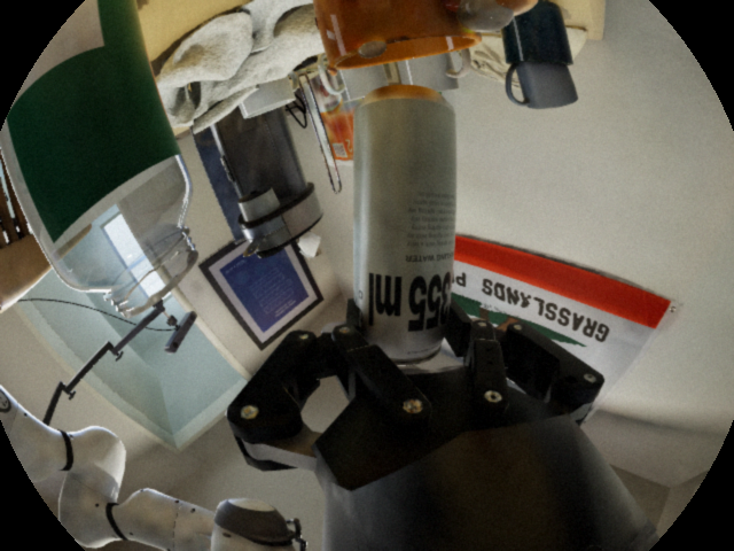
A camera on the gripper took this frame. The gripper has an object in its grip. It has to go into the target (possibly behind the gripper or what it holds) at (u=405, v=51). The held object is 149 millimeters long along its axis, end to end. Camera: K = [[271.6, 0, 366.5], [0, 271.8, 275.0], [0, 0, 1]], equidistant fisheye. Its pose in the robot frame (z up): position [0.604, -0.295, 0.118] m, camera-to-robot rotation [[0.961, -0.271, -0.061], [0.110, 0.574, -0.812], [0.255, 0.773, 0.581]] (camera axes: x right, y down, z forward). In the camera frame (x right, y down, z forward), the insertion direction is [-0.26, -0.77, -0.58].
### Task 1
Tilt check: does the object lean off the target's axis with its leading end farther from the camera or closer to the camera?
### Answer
Farther
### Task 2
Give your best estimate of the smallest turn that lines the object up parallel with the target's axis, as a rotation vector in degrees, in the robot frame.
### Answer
[21, 17, 0]
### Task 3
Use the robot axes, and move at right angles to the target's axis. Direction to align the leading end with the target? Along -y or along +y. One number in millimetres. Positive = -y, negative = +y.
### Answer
-1.8
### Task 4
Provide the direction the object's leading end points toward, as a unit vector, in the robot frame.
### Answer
[0.28, -0.35, -0.89]
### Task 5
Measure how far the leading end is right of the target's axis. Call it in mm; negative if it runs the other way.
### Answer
-7.6
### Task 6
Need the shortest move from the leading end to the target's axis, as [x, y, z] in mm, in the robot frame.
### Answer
[7.4, 1.8, 0.0]
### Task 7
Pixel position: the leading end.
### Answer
(404, 99)
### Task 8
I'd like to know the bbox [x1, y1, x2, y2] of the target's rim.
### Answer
[336, 35, 475, 68]
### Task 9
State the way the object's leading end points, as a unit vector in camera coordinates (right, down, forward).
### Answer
[0.00, -0.97, -0.25]
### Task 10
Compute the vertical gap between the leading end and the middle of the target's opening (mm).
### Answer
28.7 mm
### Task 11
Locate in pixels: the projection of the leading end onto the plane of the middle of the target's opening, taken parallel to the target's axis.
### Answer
(392, 54)
